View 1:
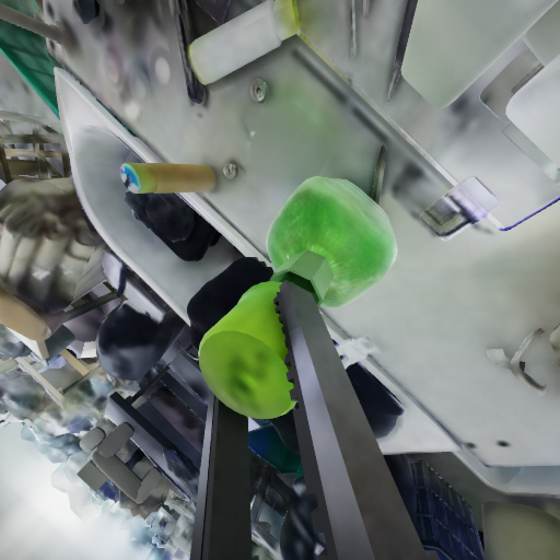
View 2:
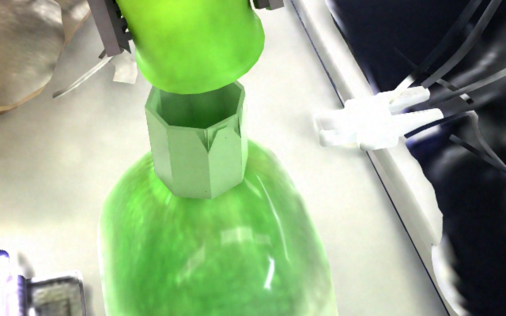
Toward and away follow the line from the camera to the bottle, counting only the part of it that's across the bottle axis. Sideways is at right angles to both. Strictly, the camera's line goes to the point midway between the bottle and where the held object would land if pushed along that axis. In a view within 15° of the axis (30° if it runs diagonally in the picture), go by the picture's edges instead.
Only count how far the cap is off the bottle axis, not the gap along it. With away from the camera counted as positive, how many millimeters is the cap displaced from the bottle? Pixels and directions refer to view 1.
3 mm

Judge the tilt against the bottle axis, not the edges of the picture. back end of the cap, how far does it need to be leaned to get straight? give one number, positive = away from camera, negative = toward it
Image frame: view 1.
+9°
